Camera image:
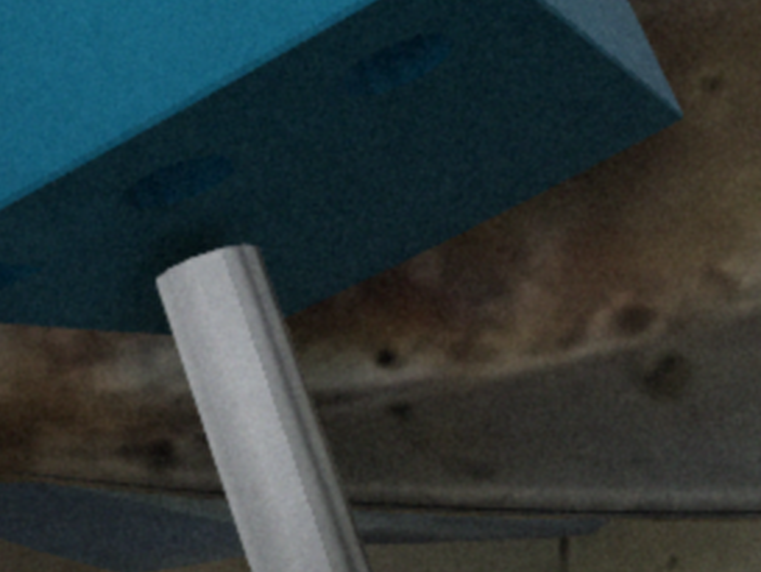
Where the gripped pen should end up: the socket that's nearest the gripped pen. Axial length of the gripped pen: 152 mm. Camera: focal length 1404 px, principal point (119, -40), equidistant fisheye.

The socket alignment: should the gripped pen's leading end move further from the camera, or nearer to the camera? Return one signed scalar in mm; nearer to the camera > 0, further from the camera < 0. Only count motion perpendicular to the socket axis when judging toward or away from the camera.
3.1

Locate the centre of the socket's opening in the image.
(179, 182)

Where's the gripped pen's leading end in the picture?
(207, 266)

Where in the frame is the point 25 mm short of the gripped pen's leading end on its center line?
(295, 524)

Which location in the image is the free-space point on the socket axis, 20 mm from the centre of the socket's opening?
(249, 386)

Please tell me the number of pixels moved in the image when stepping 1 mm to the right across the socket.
10.9

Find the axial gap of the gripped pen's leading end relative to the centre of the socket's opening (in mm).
7.6 mm

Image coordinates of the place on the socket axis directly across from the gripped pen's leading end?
(205, 258)

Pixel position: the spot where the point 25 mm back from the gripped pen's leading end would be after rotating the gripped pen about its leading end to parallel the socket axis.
(295, 523)

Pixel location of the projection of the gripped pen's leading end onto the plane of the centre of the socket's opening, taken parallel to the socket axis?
(182, 192)
